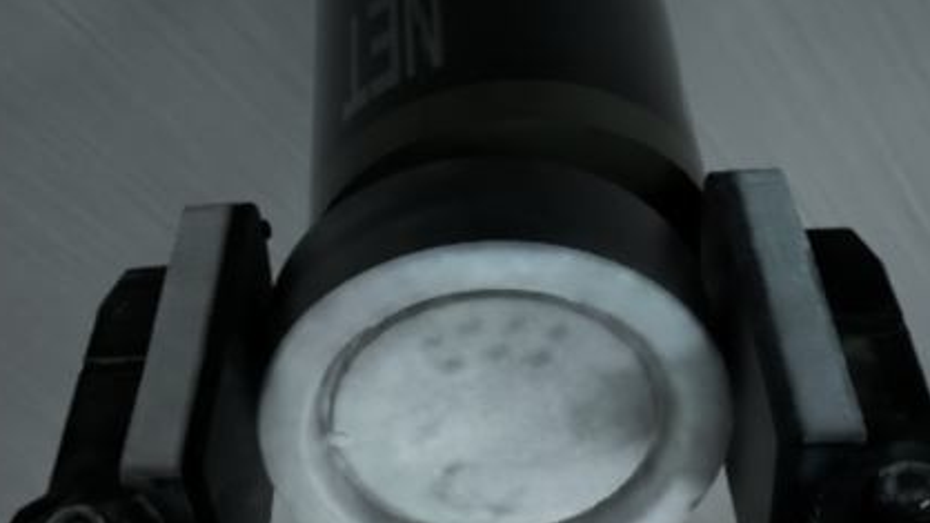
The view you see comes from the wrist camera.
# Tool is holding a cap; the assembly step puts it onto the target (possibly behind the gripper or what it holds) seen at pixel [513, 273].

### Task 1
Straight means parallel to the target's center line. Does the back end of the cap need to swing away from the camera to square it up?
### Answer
Yes
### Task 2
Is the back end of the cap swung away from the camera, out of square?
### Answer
No
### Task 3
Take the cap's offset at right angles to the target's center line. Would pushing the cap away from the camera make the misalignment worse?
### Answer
No
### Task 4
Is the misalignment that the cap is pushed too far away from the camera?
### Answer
No
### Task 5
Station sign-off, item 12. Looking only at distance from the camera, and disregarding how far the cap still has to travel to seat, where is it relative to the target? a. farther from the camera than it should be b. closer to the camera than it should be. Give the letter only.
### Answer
b
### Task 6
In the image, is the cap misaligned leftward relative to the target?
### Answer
Yes
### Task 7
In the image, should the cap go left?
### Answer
No
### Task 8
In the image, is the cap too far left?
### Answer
Yes
